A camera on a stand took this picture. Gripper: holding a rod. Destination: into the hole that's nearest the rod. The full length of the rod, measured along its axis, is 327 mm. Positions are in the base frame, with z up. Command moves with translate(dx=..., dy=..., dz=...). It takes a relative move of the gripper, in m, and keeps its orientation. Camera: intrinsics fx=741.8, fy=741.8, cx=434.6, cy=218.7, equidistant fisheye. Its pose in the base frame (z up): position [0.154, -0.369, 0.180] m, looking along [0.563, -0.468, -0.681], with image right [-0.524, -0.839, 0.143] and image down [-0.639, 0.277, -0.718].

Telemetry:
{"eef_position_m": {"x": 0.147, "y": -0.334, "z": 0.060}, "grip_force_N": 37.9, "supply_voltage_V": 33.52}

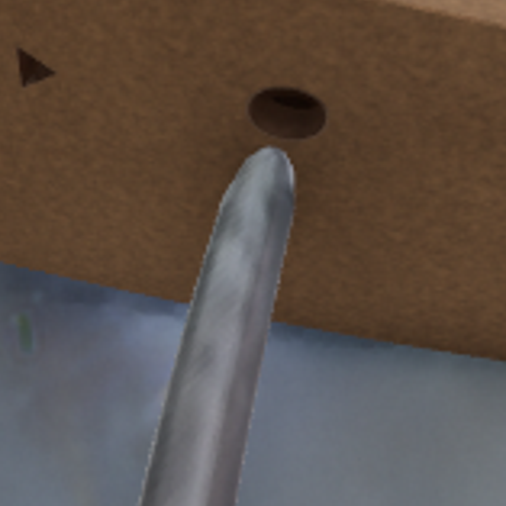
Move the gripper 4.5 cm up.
translate(dx=0.000, dy=0.000, dz=0.045)
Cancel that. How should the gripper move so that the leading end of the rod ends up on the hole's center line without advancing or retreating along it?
translate(dx=0.000, dy=0.000, dz=0.001)
